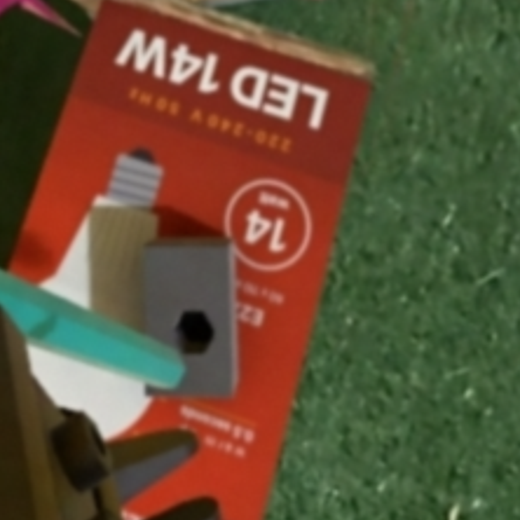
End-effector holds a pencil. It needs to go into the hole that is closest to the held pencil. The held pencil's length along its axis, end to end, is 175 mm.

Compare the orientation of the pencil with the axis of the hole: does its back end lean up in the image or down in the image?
Up

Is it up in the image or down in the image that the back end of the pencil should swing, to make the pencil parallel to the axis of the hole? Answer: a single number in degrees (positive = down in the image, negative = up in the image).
11.8

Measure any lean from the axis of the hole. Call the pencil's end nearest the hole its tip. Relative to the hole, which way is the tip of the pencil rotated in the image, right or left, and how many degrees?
Right, 7.1 degrees

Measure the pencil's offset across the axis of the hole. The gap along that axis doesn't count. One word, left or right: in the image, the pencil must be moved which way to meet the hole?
right

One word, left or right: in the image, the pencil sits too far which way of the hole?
left

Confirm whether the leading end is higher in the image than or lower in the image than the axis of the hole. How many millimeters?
Lower, 2.9 mm

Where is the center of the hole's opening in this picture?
(192, 332)

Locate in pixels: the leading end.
(166, 368)

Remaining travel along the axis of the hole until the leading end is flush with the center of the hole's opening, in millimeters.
Unclear from nearly end-on: roughly 5 to 39 mm. A look from the side would settle it.

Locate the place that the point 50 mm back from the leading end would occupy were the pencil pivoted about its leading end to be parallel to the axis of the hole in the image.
(138, 413)

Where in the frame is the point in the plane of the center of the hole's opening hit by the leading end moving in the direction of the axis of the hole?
(180, 347)

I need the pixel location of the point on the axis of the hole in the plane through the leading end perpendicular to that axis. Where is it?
(180, 352)

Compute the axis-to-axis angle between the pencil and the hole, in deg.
13.8°
